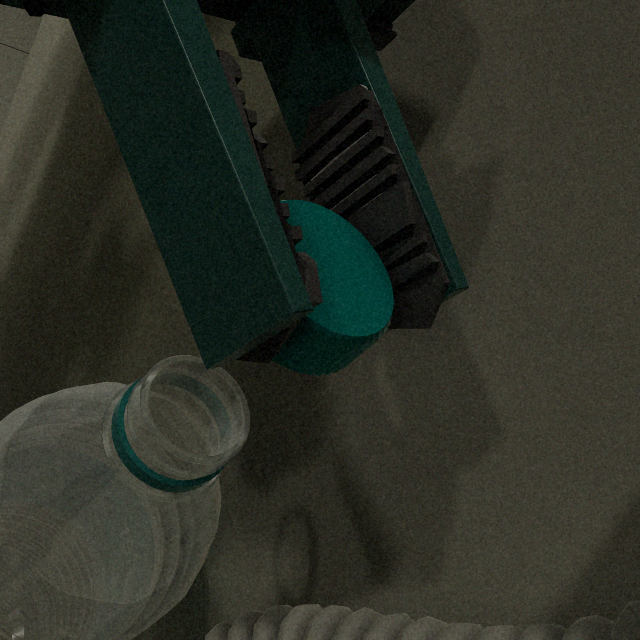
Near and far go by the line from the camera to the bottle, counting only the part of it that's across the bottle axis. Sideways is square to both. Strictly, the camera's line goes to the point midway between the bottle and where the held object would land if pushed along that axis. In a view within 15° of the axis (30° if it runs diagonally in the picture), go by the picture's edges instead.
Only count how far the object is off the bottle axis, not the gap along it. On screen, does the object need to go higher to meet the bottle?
No
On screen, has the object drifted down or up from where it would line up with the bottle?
Up
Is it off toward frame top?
Yes
